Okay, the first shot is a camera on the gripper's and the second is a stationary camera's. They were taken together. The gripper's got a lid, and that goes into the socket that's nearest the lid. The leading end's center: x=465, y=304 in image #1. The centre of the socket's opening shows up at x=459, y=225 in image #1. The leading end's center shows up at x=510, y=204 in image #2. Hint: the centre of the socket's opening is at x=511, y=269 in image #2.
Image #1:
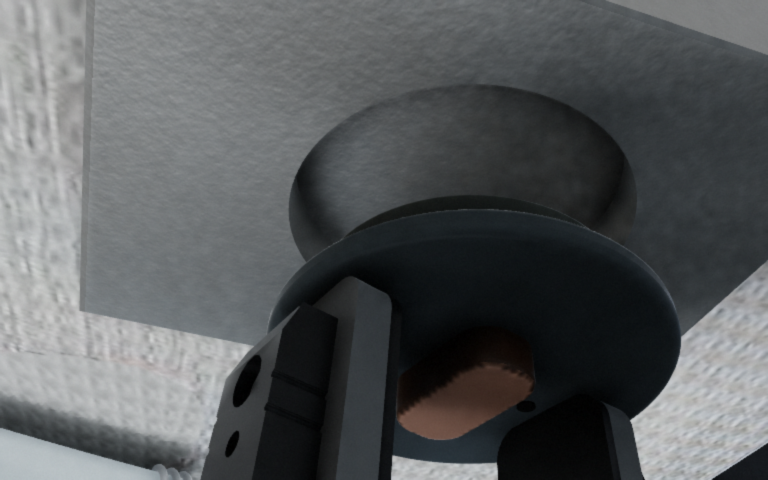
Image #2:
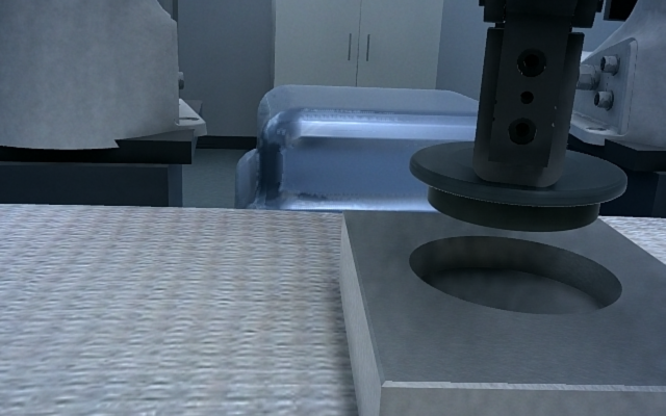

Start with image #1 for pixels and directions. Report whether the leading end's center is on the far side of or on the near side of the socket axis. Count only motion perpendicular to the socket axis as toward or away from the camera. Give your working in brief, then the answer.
Image #1: leading end at x=465, y=304, socket at x=459, y=225
Image #2: leading end at x=510, y=204, socket at x=511, y=269
Let g be the gap along the axis, d the offset away from image #1's camera, and s the offset to the right in image #1
s ≈ 0.3 mm
In image #1 it looks 12.8 mm out along the axis: 0.73 g + 0.68 d = 12.8
In image #2 it looks -3.0 mm across the axis (right is positive): 0.71 d - 0.7 s = -3.0
Solving: g = 21.2 mm, d = -3.9 mm
=> Near side
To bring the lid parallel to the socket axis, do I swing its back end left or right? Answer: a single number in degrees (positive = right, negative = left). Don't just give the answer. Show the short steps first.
Leading end at x=465, y=304
10 mm back along its center line: x=467, y=356
If it were straight, that would be at x=468, y=357
The difference has a component of 0.6 px left
At about 6.62 px/mm, that's 0.6 / 6.62 = 0.1 mm
Its back end leans asin(0.1 / 10) = 1° that way, so its leading end points right
=> 1
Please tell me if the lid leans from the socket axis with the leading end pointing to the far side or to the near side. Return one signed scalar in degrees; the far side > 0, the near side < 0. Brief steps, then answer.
If it were straight, the lid would be seen about 53° from end-on
It's seen about 52° from end-on
Its back end leans 53 - 52 = 1° to the near side, so its leading end points to the far side
=> 1
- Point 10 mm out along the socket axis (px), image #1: x=461, y=266
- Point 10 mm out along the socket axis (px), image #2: x=516, y=238
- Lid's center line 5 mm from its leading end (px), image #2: x=512, y=188
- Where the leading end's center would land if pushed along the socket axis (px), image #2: x=501, y=270
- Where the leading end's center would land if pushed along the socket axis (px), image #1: x=460, y=210
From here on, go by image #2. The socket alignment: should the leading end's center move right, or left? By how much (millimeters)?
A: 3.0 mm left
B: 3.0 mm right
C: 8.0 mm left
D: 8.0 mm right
B
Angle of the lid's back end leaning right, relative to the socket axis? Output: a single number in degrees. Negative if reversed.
-1
